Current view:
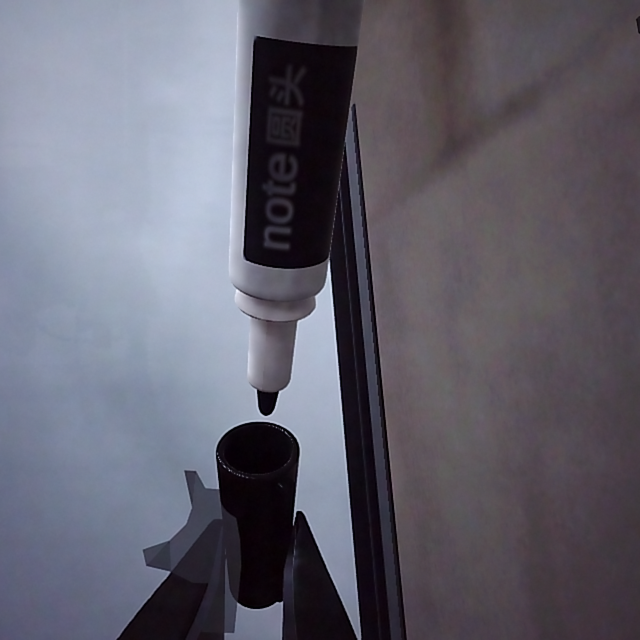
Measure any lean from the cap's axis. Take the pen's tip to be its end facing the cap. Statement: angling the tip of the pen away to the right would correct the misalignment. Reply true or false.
true
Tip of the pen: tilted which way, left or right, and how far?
3° to the left
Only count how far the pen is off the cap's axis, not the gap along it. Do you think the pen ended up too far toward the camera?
No
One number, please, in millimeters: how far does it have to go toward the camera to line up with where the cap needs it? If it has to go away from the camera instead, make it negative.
+5 mm
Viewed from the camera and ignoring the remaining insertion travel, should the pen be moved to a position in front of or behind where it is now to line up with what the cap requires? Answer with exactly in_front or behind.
in_front
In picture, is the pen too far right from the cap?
Yes
